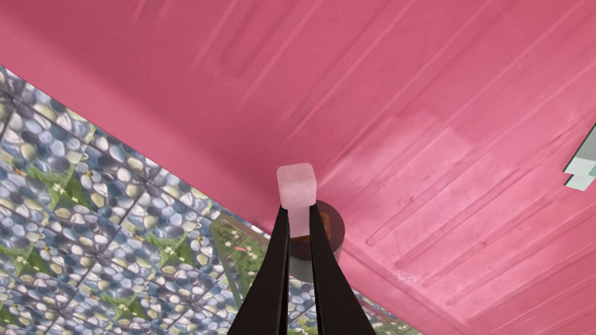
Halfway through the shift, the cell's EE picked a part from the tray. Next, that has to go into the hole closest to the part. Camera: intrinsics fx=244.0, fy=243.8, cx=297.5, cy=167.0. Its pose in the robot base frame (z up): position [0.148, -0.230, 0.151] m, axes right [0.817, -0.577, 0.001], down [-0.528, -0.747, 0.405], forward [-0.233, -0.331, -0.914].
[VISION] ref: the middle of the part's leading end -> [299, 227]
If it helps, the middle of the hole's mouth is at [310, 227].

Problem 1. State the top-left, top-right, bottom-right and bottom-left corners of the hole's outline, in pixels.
[294, 216], [324, 215], [327, 238], [294, 240]
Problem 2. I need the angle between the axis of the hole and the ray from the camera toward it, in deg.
28.5
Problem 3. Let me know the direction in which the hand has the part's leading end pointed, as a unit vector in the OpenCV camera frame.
[0.03, 0.67, 0.74]
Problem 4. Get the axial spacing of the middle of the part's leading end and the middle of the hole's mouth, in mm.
1
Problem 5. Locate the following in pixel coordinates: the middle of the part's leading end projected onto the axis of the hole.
[310, 226]
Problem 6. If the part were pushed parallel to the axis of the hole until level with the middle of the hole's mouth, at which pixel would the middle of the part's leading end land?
[299, 228]
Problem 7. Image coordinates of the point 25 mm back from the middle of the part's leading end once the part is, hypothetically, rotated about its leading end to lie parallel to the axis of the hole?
[297, 203]
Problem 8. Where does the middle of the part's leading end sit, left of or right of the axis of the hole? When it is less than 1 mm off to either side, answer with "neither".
left
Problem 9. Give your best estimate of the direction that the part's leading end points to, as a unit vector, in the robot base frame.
[-0.50, -0.76, -0.41]
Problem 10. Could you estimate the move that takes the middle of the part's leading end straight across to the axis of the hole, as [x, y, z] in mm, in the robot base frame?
[5.8, -3.5, -0.5]
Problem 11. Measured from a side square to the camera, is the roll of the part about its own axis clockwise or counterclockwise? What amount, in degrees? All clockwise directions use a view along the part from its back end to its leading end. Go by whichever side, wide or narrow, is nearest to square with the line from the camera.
7.1° counterclockwise
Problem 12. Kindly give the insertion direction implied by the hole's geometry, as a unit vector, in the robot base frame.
[-0.50, -0.77, -0.40]
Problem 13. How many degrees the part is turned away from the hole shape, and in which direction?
9.0° counterclockwise
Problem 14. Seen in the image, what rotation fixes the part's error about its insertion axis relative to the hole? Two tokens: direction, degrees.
clockwise 9.0
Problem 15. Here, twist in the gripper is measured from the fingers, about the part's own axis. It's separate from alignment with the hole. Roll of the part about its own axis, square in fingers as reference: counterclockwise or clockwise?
counterclockwise
